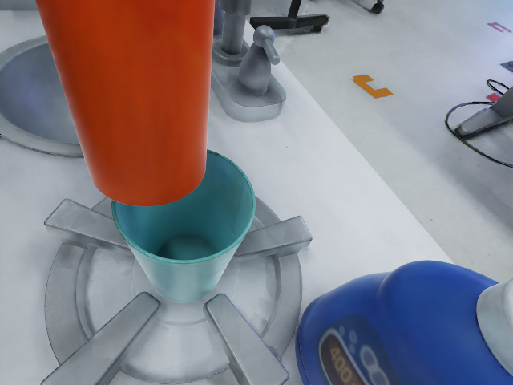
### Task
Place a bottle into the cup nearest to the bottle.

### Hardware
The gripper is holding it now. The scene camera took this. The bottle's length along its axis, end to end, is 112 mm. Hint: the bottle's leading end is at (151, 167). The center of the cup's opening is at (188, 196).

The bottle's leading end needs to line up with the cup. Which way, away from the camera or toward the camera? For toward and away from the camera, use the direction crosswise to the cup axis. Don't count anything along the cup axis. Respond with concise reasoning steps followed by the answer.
Bottom at (151, 167), cup at (188, 196)
Gap along the axis ≈ 9.0 mm
Pushed straight in, it lands at (153, 184)
Its miss has a component of 14.3 px away from the camera
Scale that way ≈ 2.32 px/mm
Offset = 14.3 / 2.32 = 6.2 mm
Answer: Toward

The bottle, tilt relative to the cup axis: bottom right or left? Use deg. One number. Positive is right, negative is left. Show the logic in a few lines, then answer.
Bottom at (151, 167)
30 mm back along its center line: (141, 78)
If it were straight, that would be at (140, 87)
The difference has a component of 0.1 px right
At about 4.33 px/mm, that's 0.1 / 4.33 = 0.0 mm
Its rear end leans asin(0.0 / 30) = 0° that way
Answer: 0

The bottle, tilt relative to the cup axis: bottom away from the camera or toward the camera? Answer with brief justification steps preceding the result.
If it were straight, the bottle would be seen about 40° from end-on
It's seen about 48° from end-on
Its rear end leans 48 - 40 = 8° away from the camera, so its bottom points toward the camera
Answer: Toward

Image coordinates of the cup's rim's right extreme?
(251, 193)

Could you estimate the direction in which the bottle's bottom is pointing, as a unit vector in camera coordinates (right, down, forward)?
[-0.17, 0.69, 0.71]
